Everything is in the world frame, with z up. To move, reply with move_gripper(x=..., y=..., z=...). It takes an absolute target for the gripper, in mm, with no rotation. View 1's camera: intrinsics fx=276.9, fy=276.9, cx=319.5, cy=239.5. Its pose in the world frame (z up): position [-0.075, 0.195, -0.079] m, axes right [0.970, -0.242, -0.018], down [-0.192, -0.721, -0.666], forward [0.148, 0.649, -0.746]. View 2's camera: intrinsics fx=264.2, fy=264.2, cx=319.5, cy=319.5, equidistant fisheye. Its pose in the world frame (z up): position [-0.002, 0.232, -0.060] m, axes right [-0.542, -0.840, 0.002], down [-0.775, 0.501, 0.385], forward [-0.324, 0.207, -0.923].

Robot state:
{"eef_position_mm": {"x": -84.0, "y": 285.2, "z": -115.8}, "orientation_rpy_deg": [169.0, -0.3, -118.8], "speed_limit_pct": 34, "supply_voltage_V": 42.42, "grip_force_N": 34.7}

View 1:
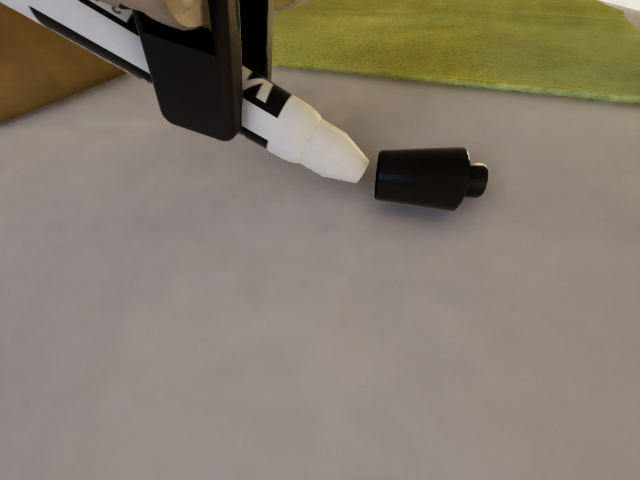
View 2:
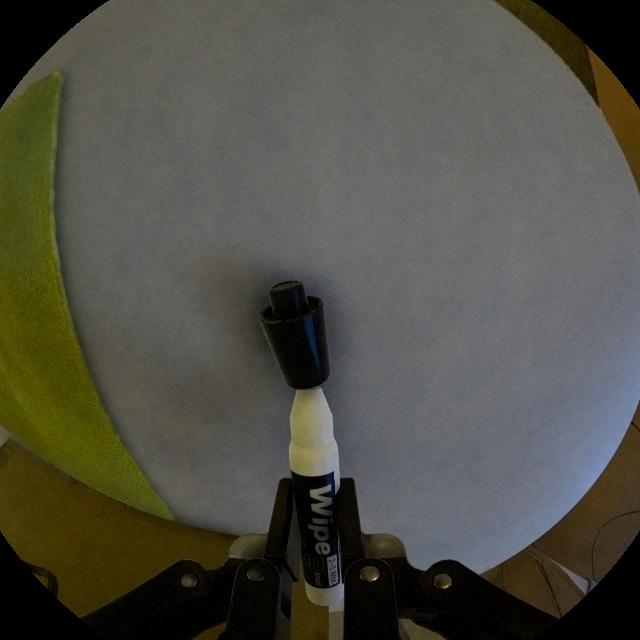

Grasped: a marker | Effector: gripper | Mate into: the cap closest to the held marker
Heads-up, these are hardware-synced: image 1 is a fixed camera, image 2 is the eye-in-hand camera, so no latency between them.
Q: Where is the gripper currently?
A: {"x": -84.0, "y": 285.2, "z": -115.8}
